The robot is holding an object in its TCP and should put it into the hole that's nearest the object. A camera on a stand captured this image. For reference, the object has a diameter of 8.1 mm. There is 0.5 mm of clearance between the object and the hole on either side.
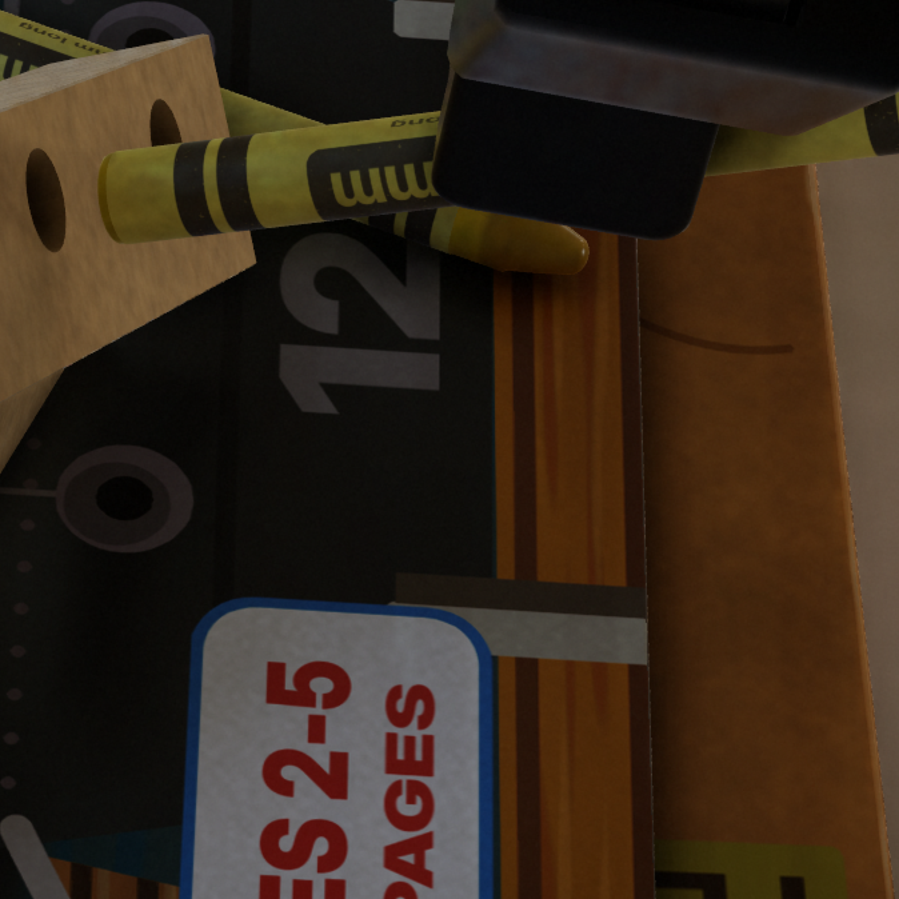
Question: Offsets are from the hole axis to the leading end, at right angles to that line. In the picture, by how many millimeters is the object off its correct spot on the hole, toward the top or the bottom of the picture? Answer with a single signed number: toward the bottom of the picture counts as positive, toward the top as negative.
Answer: +0.9 mm

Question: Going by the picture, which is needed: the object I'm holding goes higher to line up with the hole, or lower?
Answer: higher

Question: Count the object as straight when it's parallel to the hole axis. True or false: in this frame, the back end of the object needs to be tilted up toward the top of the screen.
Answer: True

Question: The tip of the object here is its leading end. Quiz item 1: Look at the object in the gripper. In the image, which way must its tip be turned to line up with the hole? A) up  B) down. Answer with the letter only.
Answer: B

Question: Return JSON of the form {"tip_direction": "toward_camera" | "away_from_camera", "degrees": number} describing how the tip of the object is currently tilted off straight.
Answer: {"tip_direction": "away_from_camera", "degrees": 2}

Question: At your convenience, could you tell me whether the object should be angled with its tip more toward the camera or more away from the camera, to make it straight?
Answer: Toward
